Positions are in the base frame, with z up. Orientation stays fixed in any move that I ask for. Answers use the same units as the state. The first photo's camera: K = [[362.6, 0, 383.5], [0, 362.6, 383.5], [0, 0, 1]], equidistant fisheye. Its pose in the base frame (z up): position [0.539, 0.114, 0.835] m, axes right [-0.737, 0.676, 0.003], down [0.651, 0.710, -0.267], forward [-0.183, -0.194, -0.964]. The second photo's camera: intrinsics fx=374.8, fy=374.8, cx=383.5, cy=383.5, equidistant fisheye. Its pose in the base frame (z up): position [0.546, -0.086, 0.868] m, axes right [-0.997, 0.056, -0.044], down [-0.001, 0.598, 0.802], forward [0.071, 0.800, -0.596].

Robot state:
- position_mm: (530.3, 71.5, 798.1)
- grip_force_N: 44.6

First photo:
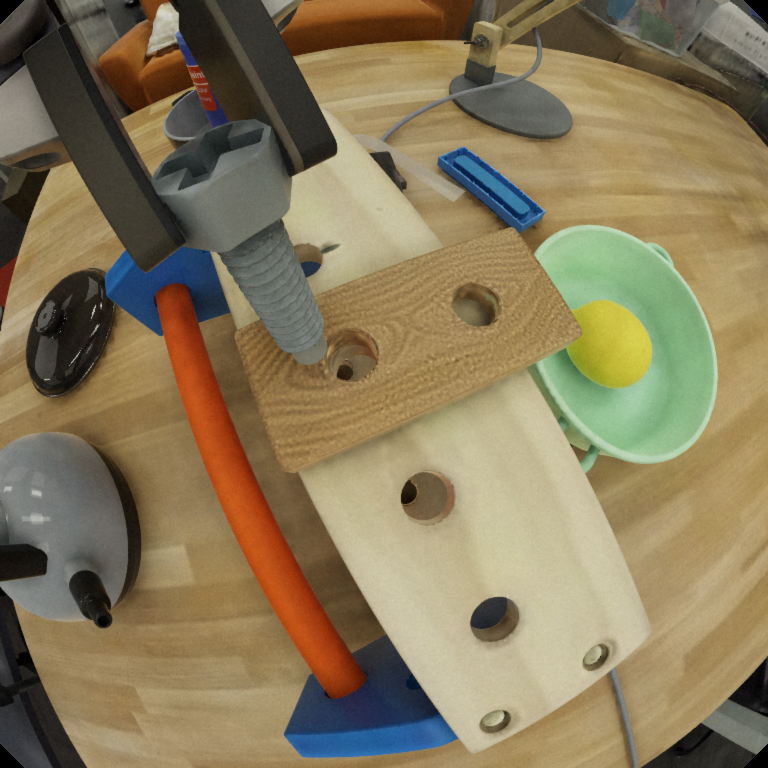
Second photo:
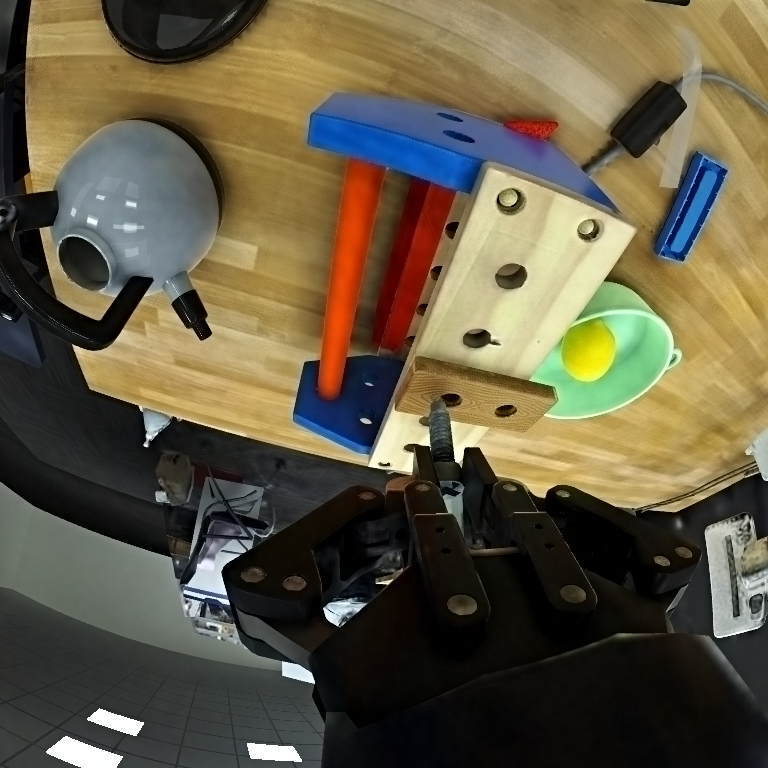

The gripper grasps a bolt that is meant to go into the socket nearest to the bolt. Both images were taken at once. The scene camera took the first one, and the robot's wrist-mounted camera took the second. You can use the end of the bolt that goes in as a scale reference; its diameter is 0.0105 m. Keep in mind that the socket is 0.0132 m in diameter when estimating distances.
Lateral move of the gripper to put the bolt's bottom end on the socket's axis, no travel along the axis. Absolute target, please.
(523.1, 76.6, 798.1)
